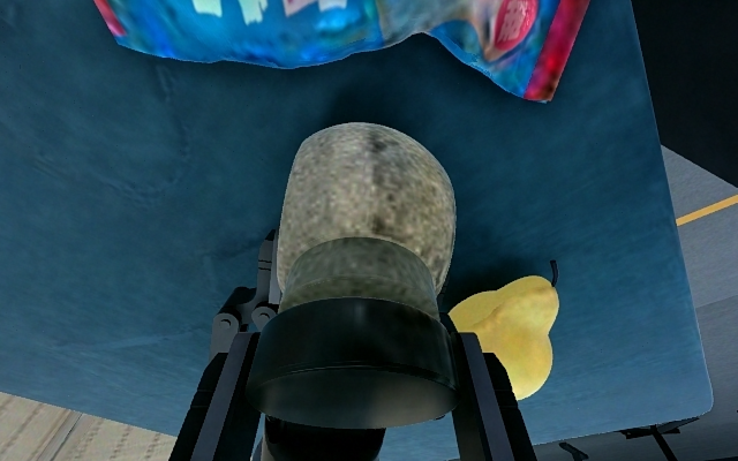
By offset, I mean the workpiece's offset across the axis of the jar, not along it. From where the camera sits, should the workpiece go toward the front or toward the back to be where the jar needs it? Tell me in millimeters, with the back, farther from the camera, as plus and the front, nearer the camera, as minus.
-1.6 mm

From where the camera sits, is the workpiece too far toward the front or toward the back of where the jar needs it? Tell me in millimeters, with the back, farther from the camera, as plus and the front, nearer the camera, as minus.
+1.6 mm

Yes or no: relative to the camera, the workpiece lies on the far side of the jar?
Yes

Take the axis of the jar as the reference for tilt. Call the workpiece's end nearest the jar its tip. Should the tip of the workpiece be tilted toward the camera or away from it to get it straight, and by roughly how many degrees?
Away from the camera, 5°
